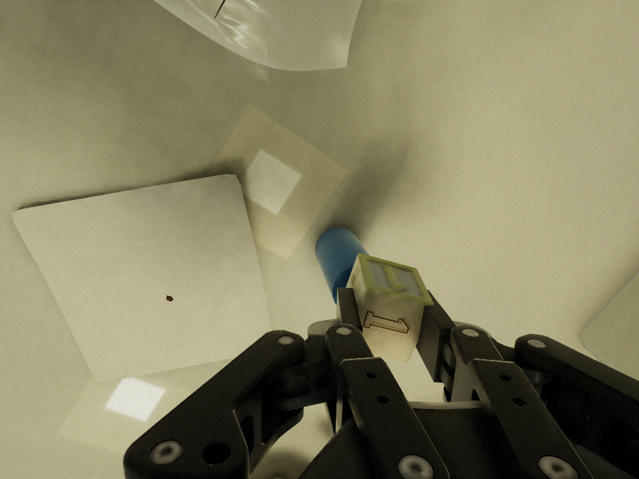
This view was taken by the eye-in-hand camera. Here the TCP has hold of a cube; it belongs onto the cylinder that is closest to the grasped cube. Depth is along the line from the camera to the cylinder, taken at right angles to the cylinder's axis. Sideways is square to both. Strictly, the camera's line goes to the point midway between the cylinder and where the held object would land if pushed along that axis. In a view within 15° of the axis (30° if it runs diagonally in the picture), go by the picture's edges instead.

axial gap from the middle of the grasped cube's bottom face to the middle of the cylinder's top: 10.3 mm
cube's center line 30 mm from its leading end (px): (388, 326)
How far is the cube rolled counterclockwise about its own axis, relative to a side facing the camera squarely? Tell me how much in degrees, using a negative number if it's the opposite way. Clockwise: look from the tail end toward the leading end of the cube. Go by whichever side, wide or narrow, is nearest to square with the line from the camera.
-33.1
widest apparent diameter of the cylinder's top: 57 px
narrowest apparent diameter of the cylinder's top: 49 px
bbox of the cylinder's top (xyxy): [332, 264, 387, 315]
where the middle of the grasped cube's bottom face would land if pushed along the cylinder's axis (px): (371, 278)
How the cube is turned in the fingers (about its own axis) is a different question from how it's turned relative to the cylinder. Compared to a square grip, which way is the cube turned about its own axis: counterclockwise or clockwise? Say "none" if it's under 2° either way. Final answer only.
clockwise
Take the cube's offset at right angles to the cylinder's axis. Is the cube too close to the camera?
Yes.
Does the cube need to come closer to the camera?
No.
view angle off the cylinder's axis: 31.5°
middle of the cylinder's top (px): (360, 290)
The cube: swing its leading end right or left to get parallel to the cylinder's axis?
left
